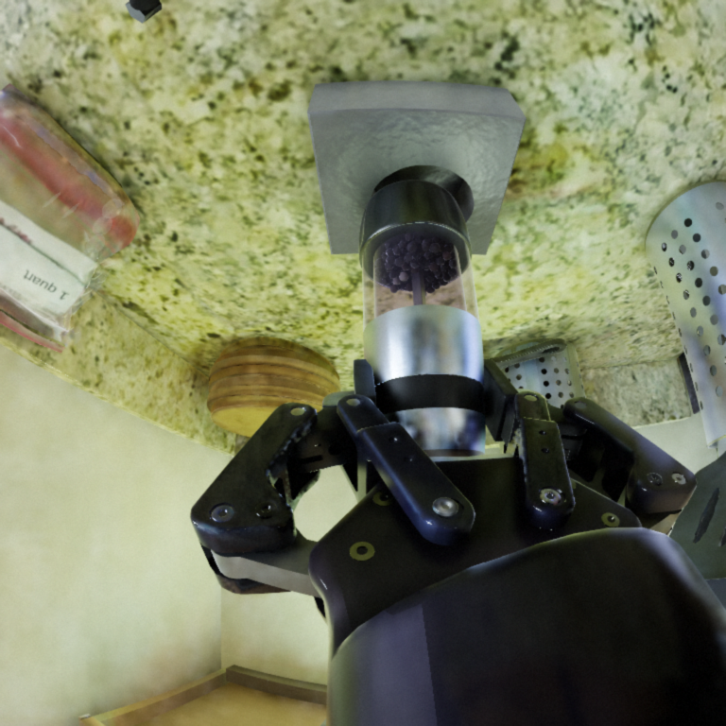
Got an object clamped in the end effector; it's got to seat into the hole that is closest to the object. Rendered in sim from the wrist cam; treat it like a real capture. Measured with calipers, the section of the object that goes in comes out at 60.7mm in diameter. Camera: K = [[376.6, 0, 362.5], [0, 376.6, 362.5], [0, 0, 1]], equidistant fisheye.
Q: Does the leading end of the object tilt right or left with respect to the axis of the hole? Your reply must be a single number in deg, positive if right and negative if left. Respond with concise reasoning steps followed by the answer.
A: Leading end at (411, 213)
50 mm back along its center line: (418, 282)
If it were straight, that would be at (417, 280)
The difference has a component of 0.2 px right
At about 1.97 px/mm, that's 0.2 / 1.97 = 0.1 mm
Its rear end leans asin(0.1 / 50) = 0° that way
Answer: 0
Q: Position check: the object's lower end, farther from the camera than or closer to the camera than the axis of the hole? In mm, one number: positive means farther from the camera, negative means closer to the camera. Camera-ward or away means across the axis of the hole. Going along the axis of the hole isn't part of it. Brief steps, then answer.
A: Leading end at (411, 213), hole at (422, 207)
Gap along the axis ≈ 3.1 mm
Pushed straight in, it lands at (410, 209)
Its miss has a component of 1.7 px farther from the camera
Scale that way ≈ 1.24 px/mm
Offset = 1.7 / 1.24 = 1.4 mm
Answer: 1.4
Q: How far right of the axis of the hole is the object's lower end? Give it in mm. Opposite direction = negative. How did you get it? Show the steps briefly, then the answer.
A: Leading end at (411, 213), hole at (422, 207)
Gap along the axis ≈ 3.1 mm
Pushed straight in, it lands at (410, 209)
Its miss has a component of 11.4 px left
Scale that way ≈ 1.7 px/mm
Offset = 11.4 / 1.7 = 6.7 mm
Answer: -6.7
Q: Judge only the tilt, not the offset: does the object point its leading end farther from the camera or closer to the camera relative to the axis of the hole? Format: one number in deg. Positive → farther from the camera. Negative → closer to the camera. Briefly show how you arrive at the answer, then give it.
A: If it were straight, the object would be seen about 43° from end-on
It's seen about 45° from end-on
Its rear end leans 45 - 43 = 2° farther from the camera, so its leading end points closer to the camera
Answer: -2
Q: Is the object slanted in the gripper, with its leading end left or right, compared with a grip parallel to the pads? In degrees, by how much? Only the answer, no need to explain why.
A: 1° right
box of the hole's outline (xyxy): [369, 165, 474, 241]
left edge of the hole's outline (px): (370, 212)
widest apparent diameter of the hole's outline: 105 px
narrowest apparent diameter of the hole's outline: 76 px
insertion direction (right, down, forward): [0.01, -0.91, 0.42]
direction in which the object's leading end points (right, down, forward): [0.00, -0.92, 0.39]
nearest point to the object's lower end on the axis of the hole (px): (422, 210)
